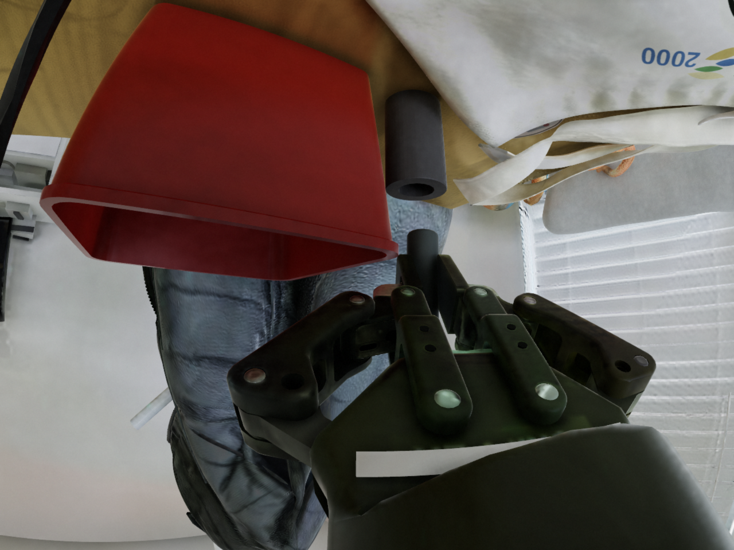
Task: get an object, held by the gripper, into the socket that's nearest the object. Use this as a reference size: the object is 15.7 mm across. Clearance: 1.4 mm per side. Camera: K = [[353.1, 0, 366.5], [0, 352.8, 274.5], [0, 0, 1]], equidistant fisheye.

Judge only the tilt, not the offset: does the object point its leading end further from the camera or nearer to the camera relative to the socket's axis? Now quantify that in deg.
6° further

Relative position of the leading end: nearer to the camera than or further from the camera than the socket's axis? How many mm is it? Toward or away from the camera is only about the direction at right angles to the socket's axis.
0.0 mm

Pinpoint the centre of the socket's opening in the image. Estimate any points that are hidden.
[416, 190]

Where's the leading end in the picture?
[422, 233]

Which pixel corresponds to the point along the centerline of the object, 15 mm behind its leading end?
[422, 261]

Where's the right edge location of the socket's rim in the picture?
[434, 189]

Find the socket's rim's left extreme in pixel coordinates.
[398, 190]

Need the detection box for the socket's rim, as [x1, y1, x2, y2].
[398, 183, 434, 196]

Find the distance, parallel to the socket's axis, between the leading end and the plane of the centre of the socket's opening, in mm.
23.5 mm

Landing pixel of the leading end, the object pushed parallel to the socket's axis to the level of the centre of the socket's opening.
[421, 190]

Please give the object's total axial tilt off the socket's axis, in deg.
6
